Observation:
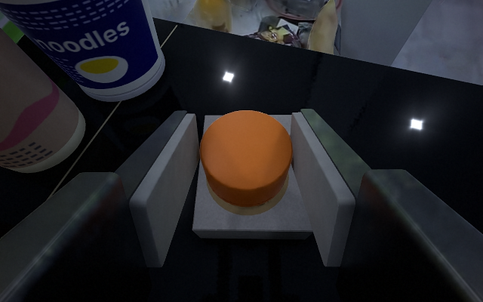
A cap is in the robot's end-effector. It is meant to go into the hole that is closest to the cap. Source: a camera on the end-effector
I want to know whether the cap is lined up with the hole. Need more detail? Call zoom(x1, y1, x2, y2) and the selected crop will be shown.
zoom(110, 100, 310, 300)
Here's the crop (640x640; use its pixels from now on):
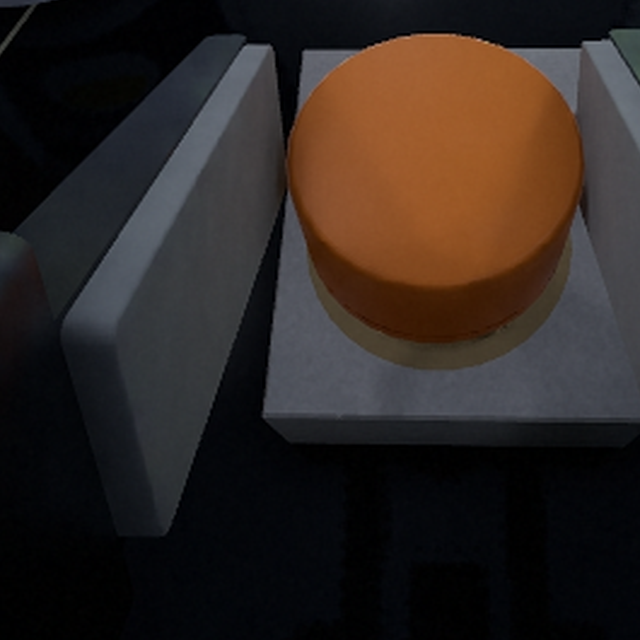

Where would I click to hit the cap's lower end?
[435, 217]

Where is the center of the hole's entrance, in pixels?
[438, 238]

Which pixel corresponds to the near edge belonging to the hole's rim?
[442, 348]

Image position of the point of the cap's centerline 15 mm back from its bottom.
[435, 159]

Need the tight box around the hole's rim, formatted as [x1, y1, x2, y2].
[327, 142, 549, 348]

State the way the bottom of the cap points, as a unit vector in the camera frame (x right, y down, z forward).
[0.02, 0.48, 0.87]

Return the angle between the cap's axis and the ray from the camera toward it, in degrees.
25.0°

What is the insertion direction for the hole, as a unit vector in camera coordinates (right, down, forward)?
[0.03, 0.48, 0.88]

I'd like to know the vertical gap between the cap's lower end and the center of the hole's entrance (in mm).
32 mm

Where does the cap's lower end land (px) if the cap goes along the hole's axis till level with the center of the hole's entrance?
[438, 299]

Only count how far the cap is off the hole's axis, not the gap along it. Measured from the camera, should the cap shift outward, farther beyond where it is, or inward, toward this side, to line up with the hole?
Outward

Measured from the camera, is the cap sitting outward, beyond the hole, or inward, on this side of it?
Inward

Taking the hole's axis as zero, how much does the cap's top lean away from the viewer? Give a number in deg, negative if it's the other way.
+0.5
